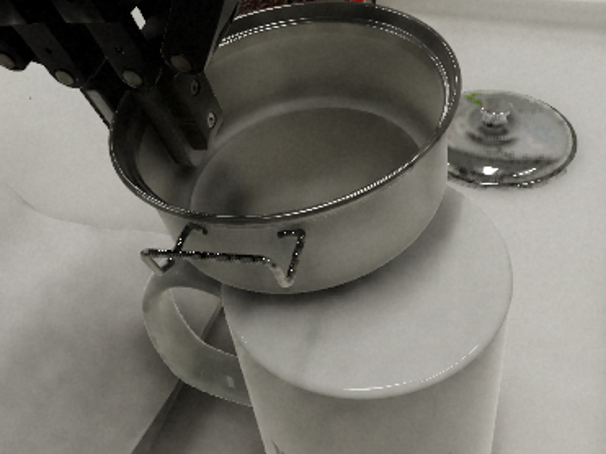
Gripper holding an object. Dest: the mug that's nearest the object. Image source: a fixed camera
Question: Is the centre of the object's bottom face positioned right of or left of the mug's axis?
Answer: Left

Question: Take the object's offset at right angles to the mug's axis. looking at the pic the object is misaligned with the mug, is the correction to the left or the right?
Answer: to the right

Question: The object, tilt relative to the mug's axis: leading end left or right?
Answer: Right

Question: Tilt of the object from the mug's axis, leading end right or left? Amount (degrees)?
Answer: Right, 5°

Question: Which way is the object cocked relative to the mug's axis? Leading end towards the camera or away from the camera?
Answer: Away

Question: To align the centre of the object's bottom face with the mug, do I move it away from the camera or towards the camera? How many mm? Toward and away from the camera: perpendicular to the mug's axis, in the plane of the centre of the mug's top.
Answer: Towards, 30.8 mm

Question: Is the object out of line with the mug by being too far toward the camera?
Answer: No

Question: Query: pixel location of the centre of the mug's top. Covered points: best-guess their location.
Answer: x=364, y=258

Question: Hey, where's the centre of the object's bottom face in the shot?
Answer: x=307, y=183

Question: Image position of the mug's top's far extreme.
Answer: x=349, y=166

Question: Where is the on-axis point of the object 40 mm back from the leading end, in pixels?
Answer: x=281, y=83

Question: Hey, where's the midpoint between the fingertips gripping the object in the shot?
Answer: x=181, y=141

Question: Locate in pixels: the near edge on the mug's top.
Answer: x=385, y=392

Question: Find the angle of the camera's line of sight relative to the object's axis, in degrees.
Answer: 47°

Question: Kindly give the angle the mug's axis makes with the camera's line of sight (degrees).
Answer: 41°

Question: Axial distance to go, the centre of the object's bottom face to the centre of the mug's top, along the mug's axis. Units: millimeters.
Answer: 3.6 mm

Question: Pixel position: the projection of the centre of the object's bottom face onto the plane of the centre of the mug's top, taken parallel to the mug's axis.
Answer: x=308, y=192

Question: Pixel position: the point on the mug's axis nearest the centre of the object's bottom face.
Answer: x=363, y=250
